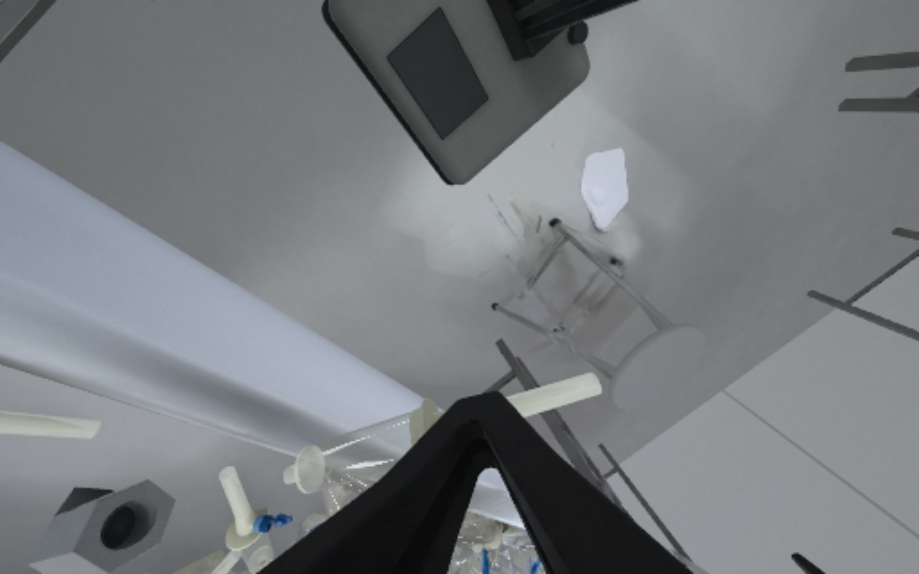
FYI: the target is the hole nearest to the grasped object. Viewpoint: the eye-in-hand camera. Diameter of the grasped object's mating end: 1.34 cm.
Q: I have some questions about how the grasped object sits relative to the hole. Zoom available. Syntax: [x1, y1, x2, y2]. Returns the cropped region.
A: [0, 84, 490, 574]
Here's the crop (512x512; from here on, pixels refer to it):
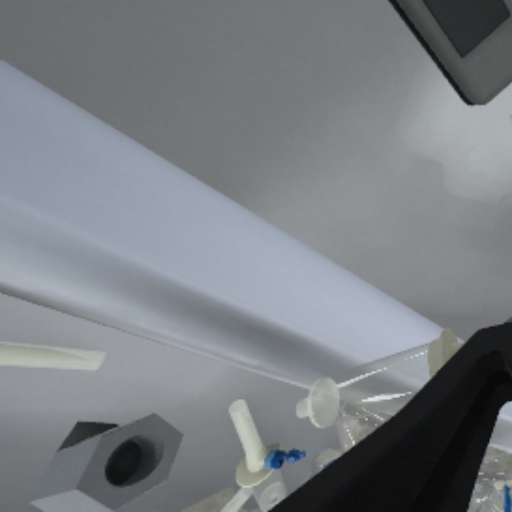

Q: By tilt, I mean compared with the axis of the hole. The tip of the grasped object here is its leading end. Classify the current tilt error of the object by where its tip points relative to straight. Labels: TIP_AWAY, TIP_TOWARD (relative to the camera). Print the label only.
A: TIP_TOWARD

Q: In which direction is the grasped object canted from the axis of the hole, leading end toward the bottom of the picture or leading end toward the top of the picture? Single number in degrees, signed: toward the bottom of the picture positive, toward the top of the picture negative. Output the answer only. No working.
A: 0

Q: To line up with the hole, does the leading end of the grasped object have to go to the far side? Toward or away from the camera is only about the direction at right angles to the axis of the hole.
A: No

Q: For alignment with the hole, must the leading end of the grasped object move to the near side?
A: Yes
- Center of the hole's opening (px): [136, 458]
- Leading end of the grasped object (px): [301, 408]
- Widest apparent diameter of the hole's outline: 68 px
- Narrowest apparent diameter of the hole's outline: 42 px
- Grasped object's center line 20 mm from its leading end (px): [363, 390]
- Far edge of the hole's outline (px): [164, 450]
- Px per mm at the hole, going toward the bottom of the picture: 3.4
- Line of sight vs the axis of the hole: 21°
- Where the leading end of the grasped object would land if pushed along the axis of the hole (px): [160, 450]
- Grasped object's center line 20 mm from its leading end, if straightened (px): [351, 393]
